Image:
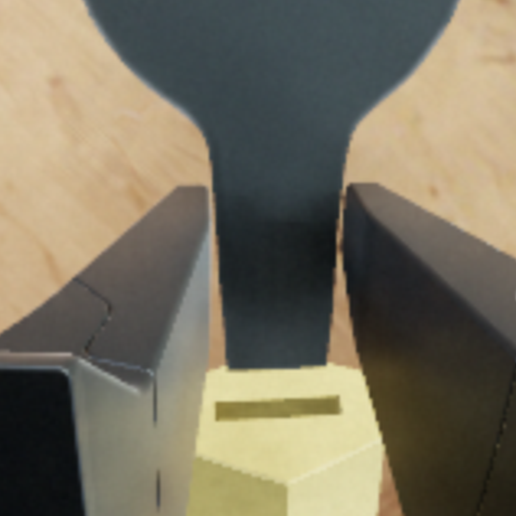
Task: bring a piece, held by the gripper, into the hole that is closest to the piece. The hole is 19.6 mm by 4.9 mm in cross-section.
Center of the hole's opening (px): (278, 408)
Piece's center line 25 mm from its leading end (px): (276, 213)
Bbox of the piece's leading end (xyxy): [226, 362, 327, 371]
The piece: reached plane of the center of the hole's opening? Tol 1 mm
No
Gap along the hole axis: 11.0 mm
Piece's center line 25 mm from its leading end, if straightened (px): (276, 208)
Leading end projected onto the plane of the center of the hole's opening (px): (276, 427)
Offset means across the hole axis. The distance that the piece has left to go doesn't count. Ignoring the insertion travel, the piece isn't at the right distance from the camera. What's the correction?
Move it farther from the camera.
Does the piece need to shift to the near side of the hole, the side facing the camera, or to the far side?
far
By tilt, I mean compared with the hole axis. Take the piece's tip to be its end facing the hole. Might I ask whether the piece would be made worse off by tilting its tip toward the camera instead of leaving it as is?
No
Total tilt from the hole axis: 3 degrees
